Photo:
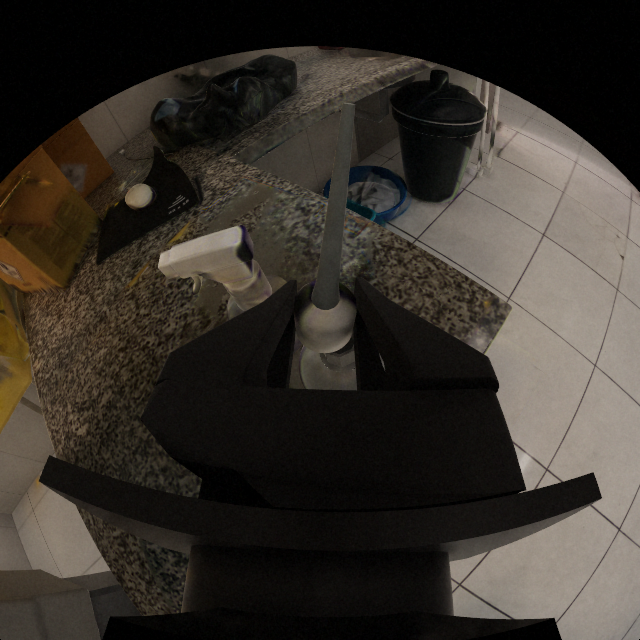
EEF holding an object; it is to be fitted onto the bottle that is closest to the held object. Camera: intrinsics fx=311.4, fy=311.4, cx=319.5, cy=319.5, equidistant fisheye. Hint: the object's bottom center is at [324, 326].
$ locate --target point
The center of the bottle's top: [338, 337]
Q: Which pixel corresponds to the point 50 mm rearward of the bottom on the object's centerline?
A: [328, 249]

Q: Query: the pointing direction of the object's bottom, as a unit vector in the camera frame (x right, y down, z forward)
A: [-0.01, 0.49, 0.87]

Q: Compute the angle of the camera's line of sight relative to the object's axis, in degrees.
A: 28.0°

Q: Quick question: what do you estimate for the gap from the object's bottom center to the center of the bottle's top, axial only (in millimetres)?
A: 17 mm

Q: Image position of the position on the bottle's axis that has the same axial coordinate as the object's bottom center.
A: [334, 322]

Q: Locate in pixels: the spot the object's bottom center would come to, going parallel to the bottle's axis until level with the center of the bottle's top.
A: [329, 342]

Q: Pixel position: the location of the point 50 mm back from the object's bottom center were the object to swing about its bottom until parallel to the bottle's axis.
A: [299, 253]

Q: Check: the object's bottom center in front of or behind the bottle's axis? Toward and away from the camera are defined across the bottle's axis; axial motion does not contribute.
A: In front

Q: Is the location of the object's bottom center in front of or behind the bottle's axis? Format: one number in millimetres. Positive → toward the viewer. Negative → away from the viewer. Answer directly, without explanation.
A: 1

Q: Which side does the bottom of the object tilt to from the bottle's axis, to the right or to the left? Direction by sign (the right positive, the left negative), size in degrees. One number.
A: -10.0

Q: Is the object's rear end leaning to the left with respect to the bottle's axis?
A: No
